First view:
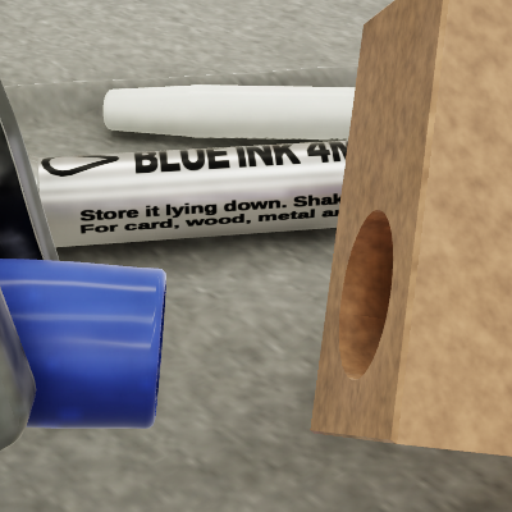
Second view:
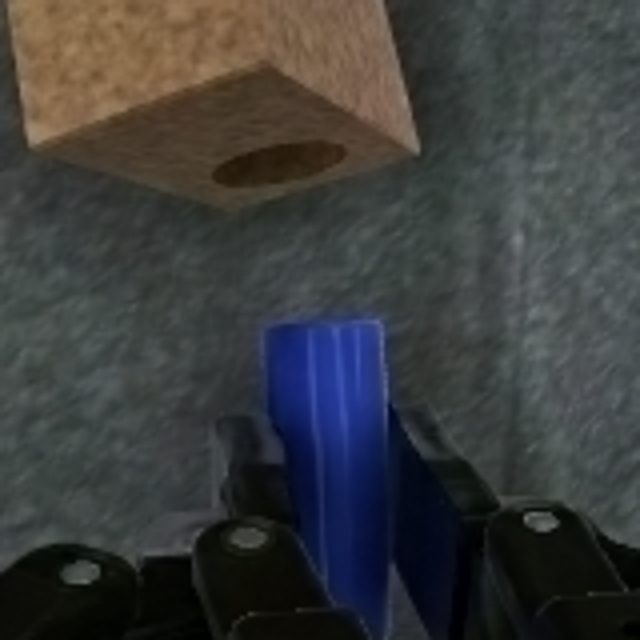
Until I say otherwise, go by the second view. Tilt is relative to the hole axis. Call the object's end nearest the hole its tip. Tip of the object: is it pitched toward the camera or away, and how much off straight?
Toward, 8°
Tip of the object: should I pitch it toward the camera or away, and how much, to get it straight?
Away, 8°
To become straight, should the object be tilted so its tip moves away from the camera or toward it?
It should be tilted so its tip moves away from the camera.
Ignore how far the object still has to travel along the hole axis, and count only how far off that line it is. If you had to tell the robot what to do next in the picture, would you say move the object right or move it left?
I'd say move it left.
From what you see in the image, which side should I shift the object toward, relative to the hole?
The left
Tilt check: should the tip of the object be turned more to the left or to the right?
left
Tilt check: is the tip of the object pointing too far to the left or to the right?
right
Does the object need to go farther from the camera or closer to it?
Closer to the camera, by 8.8 mm.
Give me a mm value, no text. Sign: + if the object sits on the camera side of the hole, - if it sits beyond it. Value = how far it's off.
-8.8
